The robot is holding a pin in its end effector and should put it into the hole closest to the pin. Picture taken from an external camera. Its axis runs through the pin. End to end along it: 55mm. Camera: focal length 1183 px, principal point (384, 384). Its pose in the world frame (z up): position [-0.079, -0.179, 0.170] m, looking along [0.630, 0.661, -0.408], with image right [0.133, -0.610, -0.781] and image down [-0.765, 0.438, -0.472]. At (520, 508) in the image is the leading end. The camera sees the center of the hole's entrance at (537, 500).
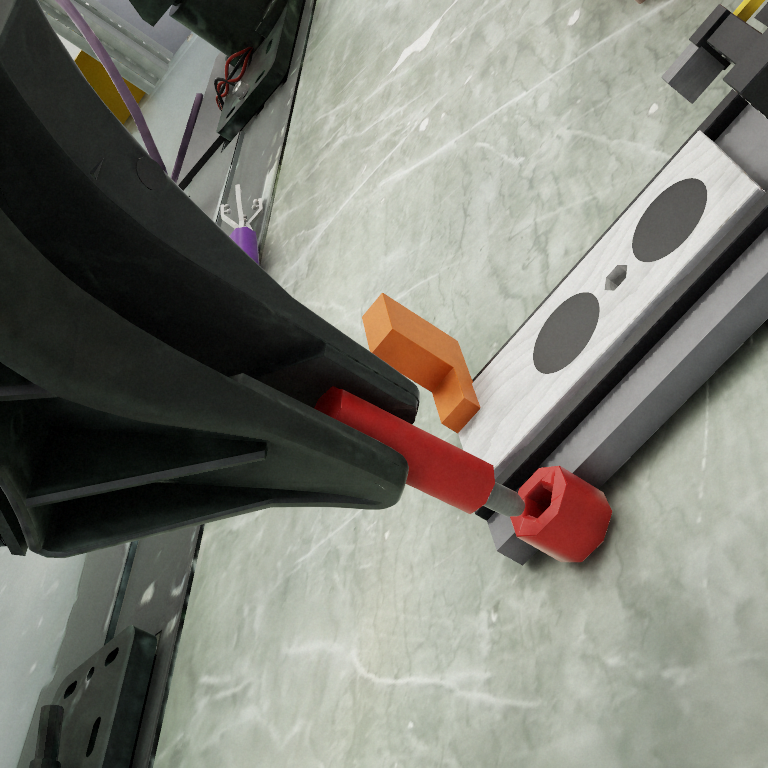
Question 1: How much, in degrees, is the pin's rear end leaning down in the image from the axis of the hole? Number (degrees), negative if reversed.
3
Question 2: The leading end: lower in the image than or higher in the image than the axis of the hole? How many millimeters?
lower, 3.6 mm
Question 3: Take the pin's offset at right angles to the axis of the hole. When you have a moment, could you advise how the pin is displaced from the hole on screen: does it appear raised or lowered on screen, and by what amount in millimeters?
Lowered, 3.6 mm
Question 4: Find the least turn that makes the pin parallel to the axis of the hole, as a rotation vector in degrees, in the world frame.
[0, 4, 0]
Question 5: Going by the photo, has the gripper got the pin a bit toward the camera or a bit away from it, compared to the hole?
A bit toward the camera, 3.7 mm.
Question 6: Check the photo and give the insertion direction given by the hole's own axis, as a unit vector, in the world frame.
[0.00, 0.00, -1.00]
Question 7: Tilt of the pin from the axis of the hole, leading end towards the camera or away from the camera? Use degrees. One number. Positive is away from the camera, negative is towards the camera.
3
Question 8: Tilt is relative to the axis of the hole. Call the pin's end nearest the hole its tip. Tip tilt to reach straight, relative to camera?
3° toward the camera.
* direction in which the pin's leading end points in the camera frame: [0.79, 0.41, 0.45]
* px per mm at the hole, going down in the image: 4.3
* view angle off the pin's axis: 55 degrees
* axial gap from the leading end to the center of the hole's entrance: 5.3 mm
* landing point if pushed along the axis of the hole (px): (537, 518)
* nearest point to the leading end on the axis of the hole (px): (520, 490)
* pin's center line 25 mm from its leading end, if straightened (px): (437, 460)
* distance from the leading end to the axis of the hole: 5.2 mm
